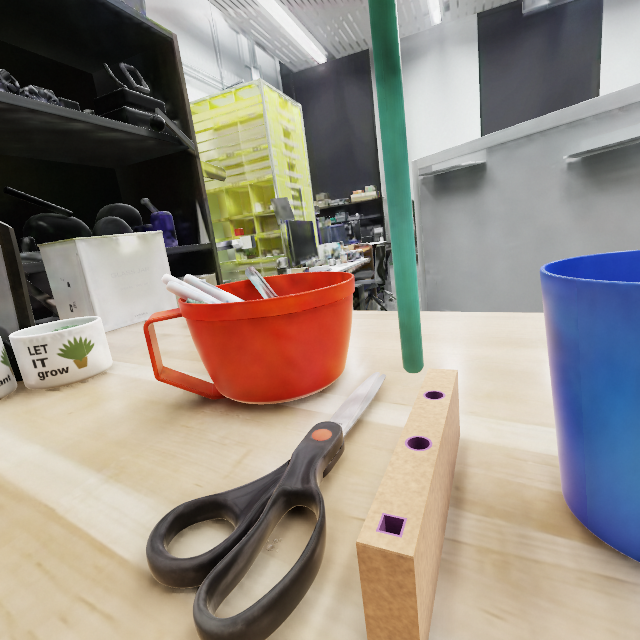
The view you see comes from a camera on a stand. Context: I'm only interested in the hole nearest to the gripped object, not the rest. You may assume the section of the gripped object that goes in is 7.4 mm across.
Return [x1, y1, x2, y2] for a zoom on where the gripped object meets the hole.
[310, 290, 530, 510]
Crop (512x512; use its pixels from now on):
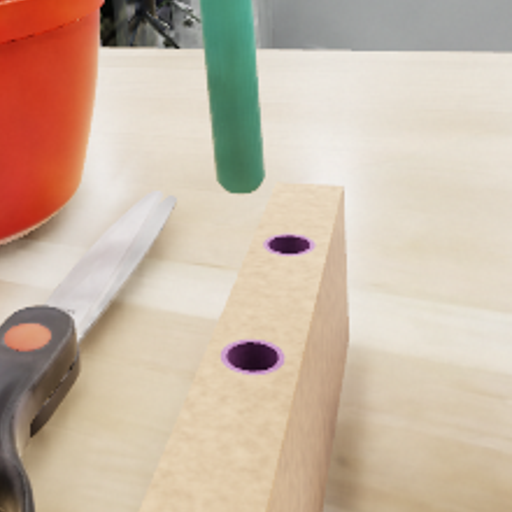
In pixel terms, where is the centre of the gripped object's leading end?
[241, 186]
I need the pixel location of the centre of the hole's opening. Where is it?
[252, 356]
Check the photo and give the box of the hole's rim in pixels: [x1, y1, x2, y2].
[226, 342, 279, 371]
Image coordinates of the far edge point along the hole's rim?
[251, 342]
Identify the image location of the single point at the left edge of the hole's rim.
[226, 356]
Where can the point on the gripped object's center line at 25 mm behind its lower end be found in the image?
[227, 29]
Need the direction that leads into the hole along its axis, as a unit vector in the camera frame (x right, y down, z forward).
[0.12, 0.96, 0.23]
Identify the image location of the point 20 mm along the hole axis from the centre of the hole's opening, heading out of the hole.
[244, 239]
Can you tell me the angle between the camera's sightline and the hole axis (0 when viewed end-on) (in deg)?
57.2°
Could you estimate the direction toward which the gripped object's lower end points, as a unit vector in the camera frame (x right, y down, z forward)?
[0.15, 0.95, 0.29]
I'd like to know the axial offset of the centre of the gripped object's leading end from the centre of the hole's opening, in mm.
27.6 mm
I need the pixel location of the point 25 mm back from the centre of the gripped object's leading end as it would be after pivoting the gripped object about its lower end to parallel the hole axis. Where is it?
[230, 26]
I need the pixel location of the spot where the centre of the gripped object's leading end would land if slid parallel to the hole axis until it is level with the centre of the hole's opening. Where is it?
[251, 346]
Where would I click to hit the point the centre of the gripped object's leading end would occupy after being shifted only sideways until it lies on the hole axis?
[241, 193]
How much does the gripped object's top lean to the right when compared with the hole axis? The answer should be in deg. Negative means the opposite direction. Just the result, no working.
-0.9
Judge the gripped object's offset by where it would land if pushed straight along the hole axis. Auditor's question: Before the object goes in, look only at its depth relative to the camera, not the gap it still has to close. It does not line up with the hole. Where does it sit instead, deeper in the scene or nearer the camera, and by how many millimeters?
Deeper in the scene, 2.8 mm
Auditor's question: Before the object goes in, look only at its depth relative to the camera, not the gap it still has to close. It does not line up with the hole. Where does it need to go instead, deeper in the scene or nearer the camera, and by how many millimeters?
Nearer the camera, 2.8 mm
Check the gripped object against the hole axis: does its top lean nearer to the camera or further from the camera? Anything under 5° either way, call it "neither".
neither
